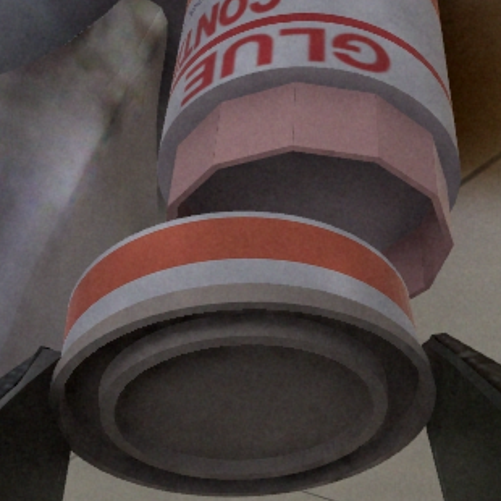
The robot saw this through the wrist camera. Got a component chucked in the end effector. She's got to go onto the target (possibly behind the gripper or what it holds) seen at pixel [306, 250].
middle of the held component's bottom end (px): (242, 329)
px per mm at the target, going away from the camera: 2.9
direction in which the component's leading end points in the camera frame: [-0.06, -0.77, 0.64]
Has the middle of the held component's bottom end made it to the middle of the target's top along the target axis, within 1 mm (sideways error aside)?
no
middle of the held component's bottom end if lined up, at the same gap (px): (304, 325)
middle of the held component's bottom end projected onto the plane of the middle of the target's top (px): (248, 255)
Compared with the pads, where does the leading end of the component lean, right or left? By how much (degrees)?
0°
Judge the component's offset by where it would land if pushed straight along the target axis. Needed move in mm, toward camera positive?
3 mm
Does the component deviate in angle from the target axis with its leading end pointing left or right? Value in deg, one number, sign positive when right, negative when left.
-6
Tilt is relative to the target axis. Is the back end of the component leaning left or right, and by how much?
Right, 6°
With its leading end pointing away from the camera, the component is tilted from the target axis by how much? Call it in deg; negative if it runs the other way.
4
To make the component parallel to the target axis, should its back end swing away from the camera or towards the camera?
away
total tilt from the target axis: 7°
